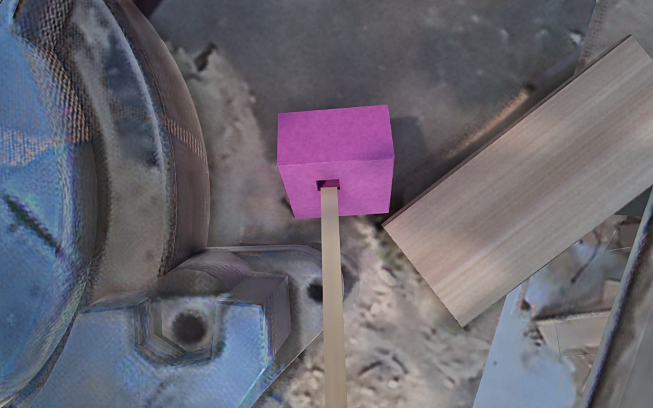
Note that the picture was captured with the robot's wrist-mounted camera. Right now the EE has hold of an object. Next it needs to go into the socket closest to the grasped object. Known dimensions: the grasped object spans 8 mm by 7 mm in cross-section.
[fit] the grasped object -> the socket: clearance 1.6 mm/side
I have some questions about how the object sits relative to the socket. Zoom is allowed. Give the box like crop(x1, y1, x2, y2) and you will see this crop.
crop(290, 160, 390, 260)
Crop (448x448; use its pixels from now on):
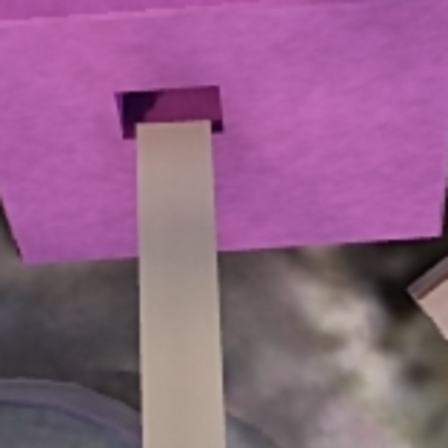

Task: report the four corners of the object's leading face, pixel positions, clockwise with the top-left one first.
(136, 124), (210, 120), (212, 156), (140, 160)

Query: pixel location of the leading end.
(174, 140)

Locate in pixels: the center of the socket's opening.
(170, 113)

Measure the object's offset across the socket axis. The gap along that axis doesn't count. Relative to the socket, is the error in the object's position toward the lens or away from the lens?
Away from the lens

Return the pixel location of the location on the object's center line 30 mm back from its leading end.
(183, 386)

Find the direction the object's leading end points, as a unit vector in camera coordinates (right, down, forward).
[-0.02, -0.84, 0.54]

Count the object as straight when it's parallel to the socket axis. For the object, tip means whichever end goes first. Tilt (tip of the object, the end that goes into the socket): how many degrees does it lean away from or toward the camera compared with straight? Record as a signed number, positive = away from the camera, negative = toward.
5°

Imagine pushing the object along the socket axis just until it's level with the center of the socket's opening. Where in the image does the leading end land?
(173, 121)

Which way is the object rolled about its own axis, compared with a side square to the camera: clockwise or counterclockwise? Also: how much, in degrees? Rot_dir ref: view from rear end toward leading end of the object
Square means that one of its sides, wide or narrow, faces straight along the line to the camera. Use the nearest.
counterclockwise, 2°
